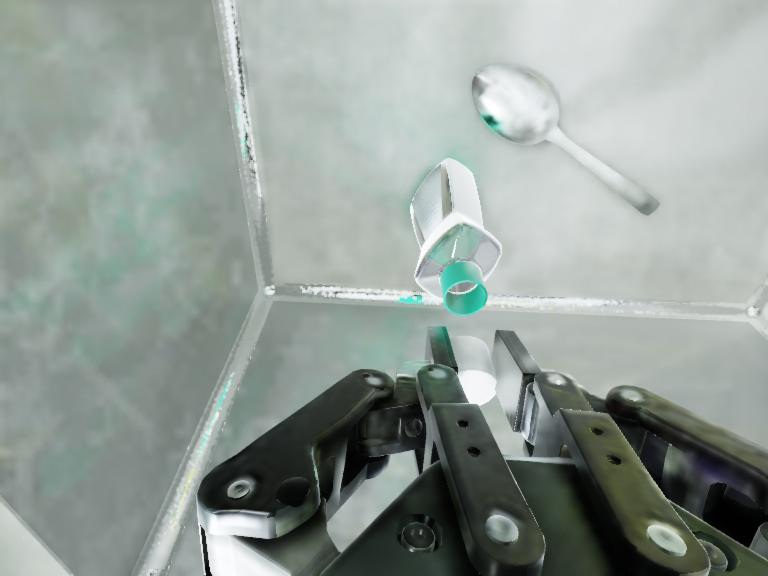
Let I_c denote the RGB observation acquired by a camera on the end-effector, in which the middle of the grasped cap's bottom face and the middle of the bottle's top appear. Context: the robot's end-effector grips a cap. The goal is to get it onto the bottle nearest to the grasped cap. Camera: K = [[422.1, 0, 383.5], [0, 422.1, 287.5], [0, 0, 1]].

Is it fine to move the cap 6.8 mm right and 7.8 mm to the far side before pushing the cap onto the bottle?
Not yet. That move goes the wrong way. Swing the cap's rear end 2 deg to the near side, pivoting on its leading end. Shift the cap 6.8 mm right and 7.8 mm to the near side. Then push it straight on.
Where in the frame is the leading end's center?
(461, 355)
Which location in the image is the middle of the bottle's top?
(465, 298)
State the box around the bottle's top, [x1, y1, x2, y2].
[443, 280, 487, 315]
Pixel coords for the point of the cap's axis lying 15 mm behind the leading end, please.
(466, 384)
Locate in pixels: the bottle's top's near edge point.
(461, 280)
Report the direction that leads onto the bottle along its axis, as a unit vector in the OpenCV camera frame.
[0.01, -0.59, 0.81]
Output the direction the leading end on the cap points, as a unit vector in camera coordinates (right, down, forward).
[-0.01, -0.61, 0.79]
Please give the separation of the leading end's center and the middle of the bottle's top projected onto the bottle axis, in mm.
27.2 mm
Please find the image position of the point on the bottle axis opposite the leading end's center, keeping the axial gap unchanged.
(474, 339)
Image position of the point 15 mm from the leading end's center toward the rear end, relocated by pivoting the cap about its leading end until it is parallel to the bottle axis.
(466, 383)
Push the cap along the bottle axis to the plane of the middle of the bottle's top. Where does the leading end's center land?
(453, 314)
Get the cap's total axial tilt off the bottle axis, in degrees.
2 deg
